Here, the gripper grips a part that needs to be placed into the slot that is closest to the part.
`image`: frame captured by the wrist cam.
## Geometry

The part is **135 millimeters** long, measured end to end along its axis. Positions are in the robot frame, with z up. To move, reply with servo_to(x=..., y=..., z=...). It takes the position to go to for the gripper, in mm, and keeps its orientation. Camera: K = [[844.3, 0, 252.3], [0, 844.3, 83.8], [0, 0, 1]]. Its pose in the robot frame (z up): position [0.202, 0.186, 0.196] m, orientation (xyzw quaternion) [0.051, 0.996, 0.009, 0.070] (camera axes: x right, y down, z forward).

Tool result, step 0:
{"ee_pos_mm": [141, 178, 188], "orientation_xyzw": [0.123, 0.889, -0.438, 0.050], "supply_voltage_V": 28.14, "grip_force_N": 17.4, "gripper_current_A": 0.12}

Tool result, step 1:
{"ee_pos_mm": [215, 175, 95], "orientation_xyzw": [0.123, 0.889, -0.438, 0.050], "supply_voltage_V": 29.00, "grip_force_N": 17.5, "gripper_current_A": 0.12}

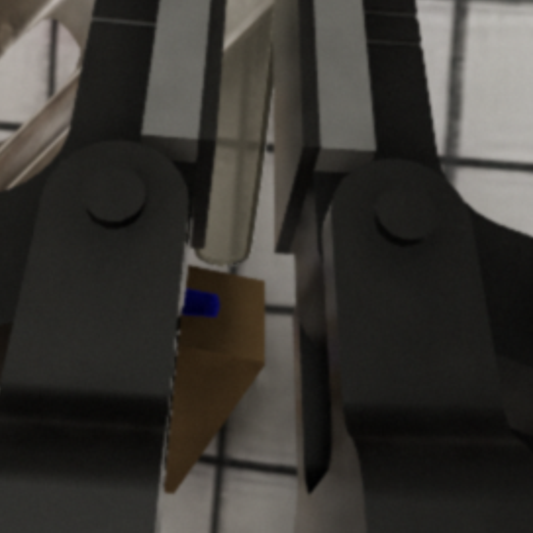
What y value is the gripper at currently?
175 mm
